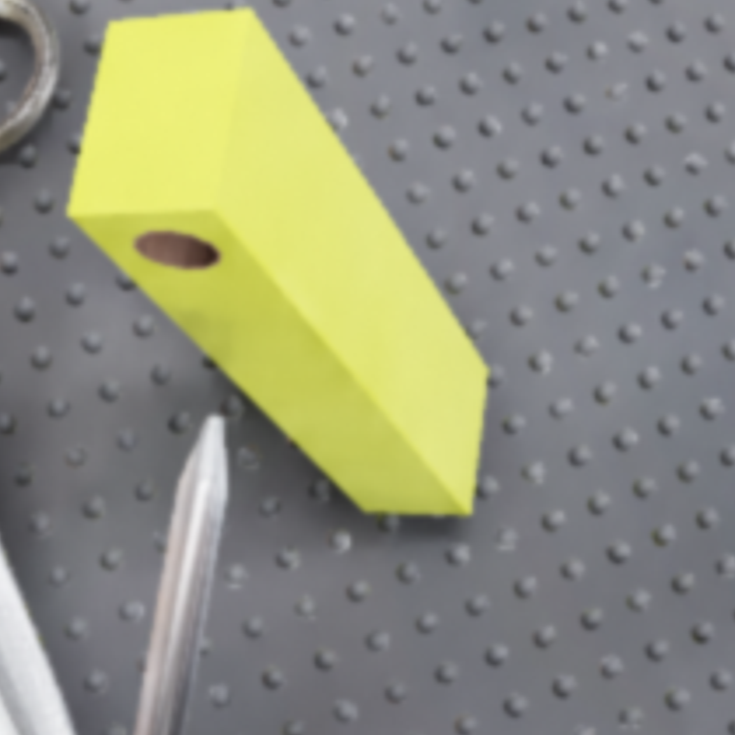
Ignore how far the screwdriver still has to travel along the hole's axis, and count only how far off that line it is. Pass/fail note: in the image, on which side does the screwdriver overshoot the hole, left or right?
Right

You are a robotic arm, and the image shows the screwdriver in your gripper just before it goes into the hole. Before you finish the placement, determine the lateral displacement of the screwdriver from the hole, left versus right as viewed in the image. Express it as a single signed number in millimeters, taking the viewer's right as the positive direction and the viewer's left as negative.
+6.6 mm

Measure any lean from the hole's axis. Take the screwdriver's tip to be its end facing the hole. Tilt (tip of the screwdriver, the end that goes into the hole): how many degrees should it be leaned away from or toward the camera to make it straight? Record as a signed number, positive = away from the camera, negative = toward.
7°

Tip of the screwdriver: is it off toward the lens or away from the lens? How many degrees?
Toward the lens, 7°
